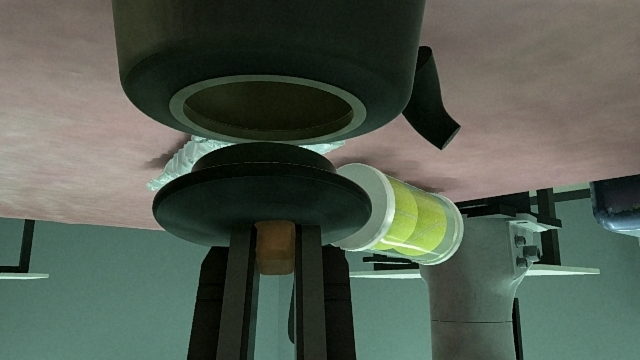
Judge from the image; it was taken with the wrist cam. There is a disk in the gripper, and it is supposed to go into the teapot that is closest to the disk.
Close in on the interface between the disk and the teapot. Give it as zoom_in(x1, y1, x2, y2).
zoom_in(100, 0, 450, 350)
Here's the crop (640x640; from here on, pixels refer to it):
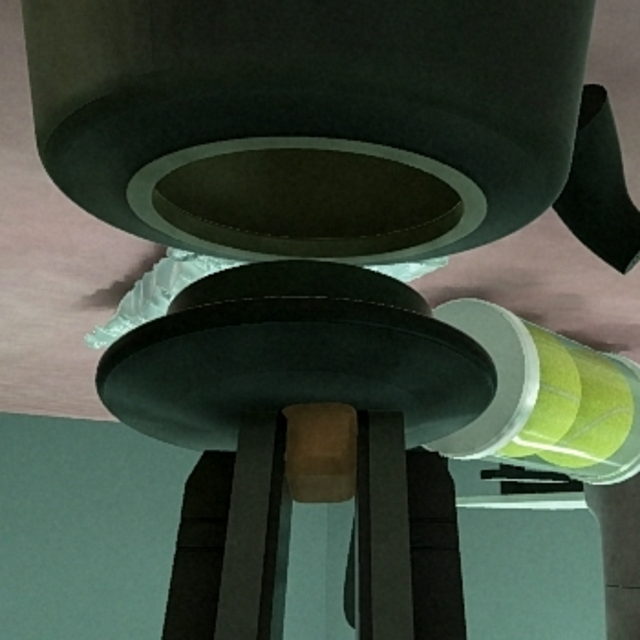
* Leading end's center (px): (302, 324)
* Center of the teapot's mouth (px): (310, 213)
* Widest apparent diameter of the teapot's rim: 313 px
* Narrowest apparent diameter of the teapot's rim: 108 px
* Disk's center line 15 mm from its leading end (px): (301, 413)
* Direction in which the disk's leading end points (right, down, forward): [-0.04, -0.90, 0.43]
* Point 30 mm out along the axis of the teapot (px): (305, 393)
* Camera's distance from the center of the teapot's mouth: 15.0 cm
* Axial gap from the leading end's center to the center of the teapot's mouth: 19.0 mm
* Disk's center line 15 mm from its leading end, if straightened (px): (299, 418)
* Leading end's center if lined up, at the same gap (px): (307, 325)
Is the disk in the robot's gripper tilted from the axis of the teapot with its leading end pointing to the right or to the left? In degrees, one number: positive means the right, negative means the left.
-1
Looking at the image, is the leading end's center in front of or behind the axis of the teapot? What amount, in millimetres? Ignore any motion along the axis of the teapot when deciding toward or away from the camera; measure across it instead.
In front, 0.6 mm
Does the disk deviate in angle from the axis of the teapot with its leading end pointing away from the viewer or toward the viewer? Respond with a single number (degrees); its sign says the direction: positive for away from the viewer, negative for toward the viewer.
13
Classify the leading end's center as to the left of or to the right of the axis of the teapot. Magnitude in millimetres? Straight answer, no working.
Left, 0.8 mm
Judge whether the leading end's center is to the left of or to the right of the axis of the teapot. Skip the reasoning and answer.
Left
